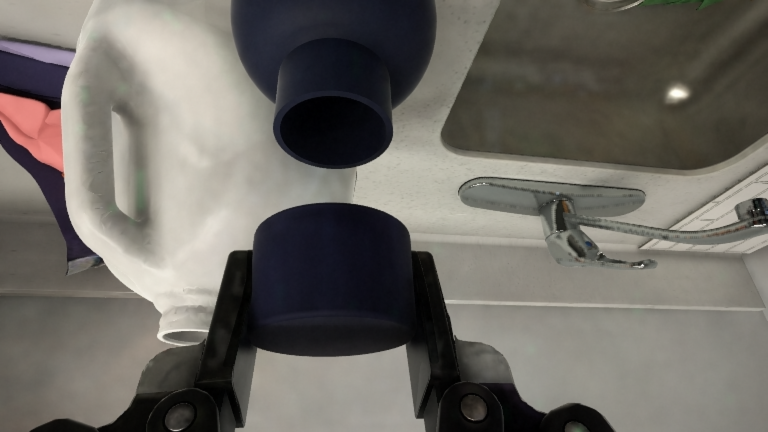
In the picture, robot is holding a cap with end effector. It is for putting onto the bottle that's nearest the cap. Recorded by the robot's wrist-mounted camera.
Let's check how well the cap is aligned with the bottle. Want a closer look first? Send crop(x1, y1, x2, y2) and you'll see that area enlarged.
crop(160, 20, 520, 380)
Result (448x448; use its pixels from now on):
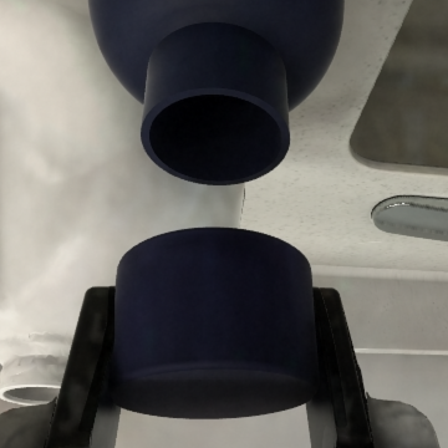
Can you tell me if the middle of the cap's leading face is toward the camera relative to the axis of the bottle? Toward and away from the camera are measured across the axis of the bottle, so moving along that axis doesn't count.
No
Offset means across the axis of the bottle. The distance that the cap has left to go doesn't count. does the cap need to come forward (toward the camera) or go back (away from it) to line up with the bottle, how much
forward, 4.1 mm
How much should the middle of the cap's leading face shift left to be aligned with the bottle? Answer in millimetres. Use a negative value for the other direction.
0.5
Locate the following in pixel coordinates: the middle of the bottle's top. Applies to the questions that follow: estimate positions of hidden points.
[216, 142]
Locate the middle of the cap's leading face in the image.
[216, 273]
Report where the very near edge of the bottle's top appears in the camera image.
[217, 87]
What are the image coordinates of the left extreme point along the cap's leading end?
[118, 272]
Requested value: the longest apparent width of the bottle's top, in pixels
149
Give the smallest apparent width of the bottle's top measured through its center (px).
97
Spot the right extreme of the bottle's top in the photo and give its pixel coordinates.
[290, 145]
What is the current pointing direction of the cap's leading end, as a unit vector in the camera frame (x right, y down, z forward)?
[-0.05, -0.87, 0.48]
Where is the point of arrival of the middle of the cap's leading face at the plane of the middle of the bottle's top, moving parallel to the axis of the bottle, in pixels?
[218, 152]
